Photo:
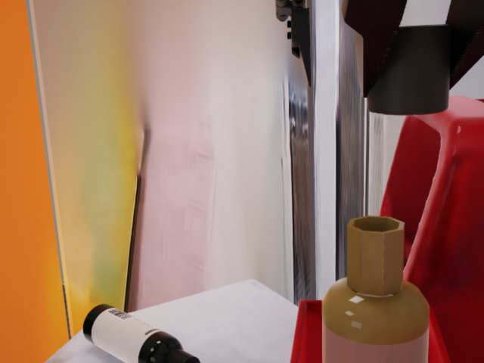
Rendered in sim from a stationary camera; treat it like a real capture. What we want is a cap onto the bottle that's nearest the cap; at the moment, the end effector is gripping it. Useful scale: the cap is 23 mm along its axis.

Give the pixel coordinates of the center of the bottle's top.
(375, 224)
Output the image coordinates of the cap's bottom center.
(406, 110)
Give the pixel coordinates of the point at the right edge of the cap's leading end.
(448, 110)
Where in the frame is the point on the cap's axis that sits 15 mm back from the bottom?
(408, 56)
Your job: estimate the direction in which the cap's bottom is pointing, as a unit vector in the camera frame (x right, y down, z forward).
[0.05, 0.97, 0.24]
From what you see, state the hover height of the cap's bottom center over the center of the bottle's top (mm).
34.7
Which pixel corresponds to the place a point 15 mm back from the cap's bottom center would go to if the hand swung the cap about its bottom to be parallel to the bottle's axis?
(408, 56)
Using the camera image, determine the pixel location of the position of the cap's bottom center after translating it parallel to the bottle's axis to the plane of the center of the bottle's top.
(403, 228)
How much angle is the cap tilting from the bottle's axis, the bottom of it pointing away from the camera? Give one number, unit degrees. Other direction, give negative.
0
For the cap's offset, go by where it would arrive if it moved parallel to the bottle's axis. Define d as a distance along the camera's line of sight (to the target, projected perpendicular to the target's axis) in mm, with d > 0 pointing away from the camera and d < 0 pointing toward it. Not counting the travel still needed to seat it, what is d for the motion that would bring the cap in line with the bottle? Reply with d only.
2.6
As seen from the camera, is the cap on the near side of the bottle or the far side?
near
